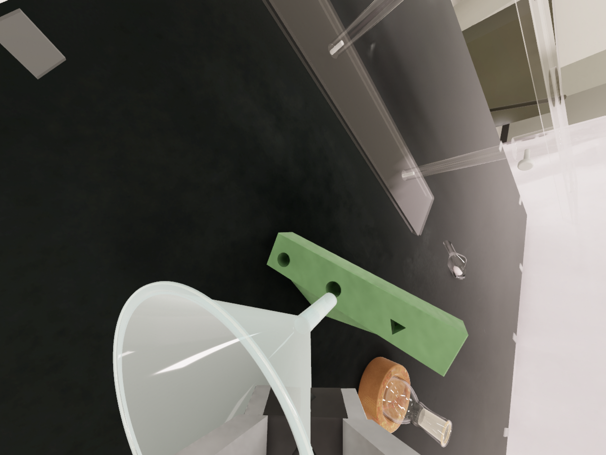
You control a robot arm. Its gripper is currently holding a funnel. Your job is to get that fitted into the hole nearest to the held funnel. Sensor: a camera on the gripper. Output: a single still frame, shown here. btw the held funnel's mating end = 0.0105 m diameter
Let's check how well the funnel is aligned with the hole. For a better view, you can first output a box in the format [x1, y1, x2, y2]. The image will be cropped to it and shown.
[280, 250, 380, 350]
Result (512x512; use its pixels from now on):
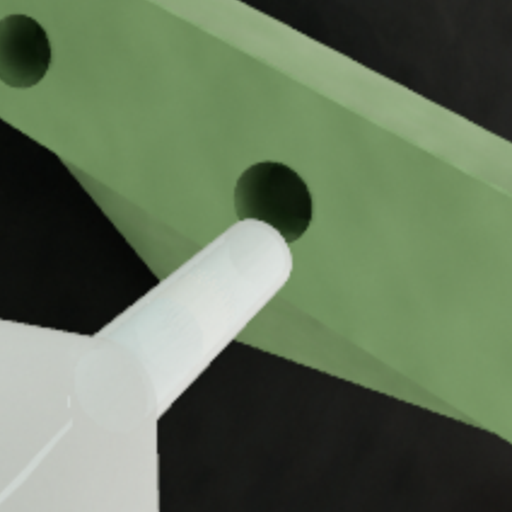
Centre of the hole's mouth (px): (272, 203)
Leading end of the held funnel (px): (256, 255)
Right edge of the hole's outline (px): (312, 208)
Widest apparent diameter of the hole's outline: 87 px
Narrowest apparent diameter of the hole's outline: 75 px
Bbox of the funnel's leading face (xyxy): [222, 219, 291, 292]
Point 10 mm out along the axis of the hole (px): (247, 220)
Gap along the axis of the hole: 14 mm
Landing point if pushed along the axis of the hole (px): (291, 229)
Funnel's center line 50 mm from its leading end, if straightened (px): (74, 394)
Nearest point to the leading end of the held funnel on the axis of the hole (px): (236, 227)
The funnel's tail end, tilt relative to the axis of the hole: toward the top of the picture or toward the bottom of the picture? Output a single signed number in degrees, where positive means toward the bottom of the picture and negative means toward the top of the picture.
5
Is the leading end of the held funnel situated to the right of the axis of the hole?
Yes
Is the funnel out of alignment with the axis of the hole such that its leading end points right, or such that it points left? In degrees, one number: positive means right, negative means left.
2
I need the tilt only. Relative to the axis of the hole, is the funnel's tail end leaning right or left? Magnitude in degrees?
Left, 2°
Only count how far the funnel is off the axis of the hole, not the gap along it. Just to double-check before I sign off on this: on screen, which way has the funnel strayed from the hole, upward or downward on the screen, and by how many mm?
Downward, 3 mm
